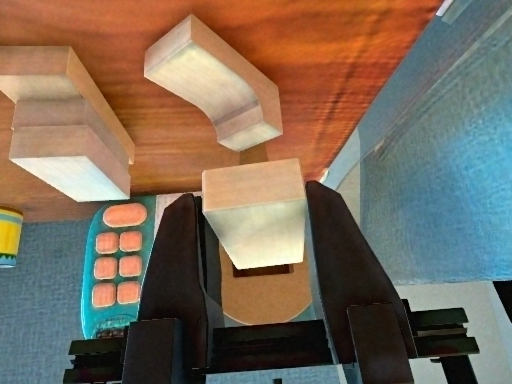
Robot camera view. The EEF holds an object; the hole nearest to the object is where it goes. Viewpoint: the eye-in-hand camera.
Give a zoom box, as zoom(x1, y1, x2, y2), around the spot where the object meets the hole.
zoom(180, 160, 360, 340)
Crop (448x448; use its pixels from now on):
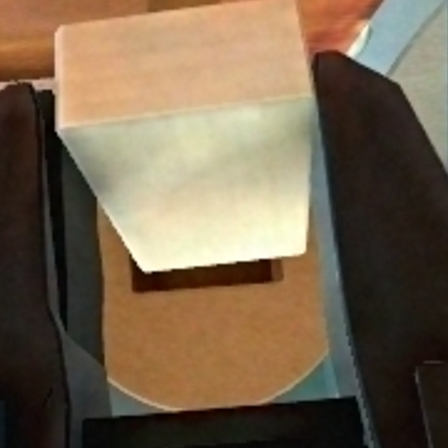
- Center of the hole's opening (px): [204, 244]
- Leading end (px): [219, 225]
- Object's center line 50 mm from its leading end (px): [189, 102]
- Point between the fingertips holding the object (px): [192, 106]
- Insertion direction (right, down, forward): [-0.06, 0.31, 0.95]
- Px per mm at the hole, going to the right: 4.4
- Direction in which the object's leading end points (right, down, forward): [0.11, 0.48, 0.87]
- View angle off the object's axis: 19 degrees
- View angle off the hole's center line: 8 degrees
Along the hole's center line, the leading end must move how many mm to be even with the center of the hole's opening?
Unclear from nearly end-on: about 30 to 49 mm. A side view would help.
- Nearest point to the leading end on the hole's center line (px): [219, 224]
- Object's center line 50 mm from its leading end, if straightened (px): [259, 172]
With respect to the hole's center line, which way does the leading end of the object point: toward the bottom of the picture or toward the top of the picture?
Down
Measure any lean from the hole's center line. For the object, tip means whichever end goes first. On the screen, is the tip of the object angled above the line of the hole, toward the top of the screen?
No
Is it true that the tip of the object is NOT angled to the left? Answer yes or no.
yes
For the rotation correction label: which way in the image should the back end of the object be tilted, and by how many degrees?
Right, 10°
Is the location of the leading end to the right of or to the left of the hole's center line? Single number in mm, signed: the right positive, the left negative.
0
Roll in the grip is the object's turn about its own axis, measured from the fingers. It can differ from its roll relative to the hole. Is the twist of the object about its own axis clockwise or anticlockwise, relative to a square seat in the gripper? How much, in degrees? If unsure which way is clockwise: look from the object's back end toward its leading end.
Anticlockwise, 1 degree
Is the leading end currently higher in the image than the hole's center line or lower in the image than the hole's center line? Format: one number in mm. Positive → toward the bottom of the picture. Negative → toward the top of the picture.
0
